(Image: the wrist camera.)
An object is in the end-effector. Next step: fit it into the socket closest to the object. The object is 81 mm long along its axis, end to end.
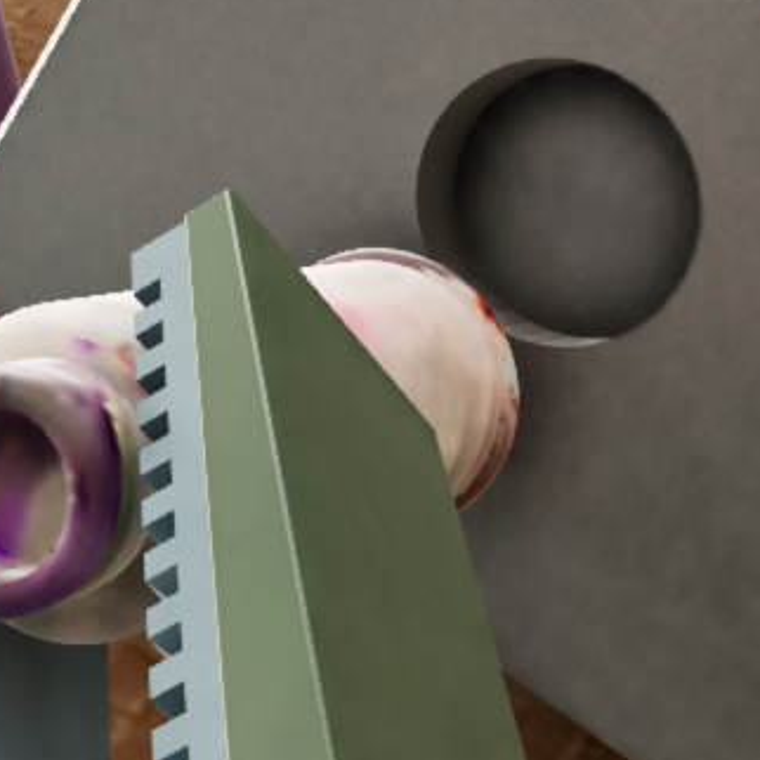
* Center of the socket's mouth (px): (555, 200)
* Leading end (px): (386, 387)
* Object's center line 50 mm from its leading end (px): (175, 426)
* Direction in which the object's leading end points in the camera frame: [0.33, 0.16, 0.93]
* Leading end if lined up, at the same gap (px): (527, 201)
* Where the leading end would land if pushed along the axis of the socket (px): (421, 378)
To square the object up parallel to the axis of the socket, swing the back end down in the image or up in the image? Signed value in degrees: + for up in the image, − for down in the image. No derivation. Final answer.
-1
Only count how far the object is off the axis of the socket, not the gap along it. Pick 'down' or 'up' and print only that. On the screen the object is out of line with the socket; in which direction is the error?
down
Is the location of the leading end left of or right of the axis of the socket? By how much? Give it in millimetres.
Left, 12.5 mm
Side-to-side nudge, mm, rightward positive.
12.5 mm
